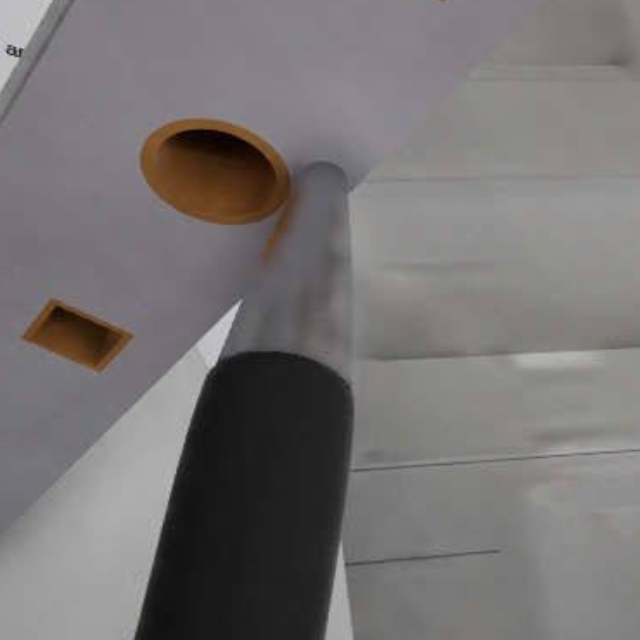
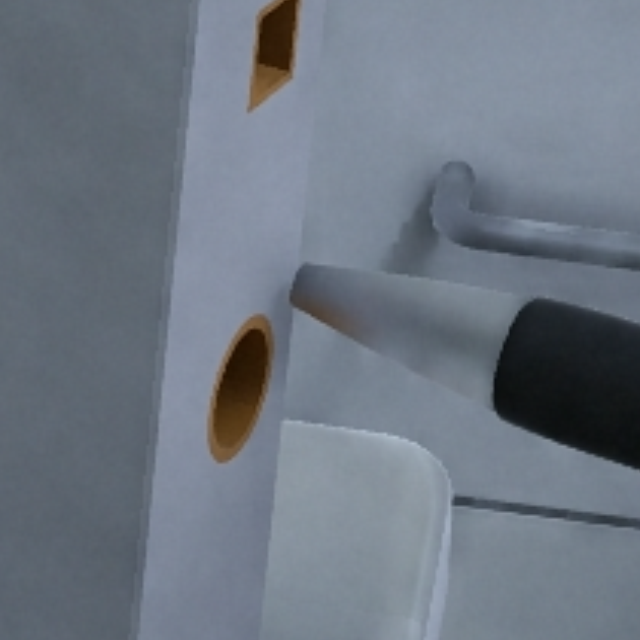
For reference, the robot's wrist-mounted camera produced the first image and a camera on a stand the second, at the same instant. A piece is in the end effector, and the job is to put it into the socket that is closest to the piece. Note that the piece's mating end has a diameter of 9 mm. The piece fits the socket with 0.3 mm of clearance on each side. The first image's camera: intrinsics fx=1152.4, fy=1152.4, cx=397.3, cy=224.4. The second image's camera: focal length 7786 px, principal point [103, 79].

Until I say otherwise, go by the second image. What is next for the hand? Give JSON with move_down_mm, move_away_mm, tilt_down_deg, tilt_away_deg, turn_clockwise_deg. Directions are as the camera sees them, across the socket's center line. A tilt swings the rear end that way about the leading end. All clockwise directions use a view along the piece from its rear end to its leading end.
{"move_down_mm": 9.0, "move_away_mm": -2.3, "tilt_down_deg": -3, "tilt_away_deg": -4, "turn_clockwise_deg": 0}
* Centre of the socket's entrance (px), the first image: [215, 174]
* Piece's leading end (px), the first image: [324, 175]
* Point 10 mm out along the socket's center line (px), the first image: [185, 272]
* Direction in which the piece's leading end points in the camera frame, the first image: [0.12, -0.79, 0.60]
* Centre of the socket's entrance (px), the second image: [240, 388]
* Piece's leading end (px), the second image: [298, 283]
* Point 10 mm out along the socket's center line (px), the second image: [358, 422]
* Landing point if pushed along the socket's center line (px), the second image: [281, 279]
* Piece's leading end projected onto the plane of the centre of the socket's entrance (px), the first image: [327, 162]
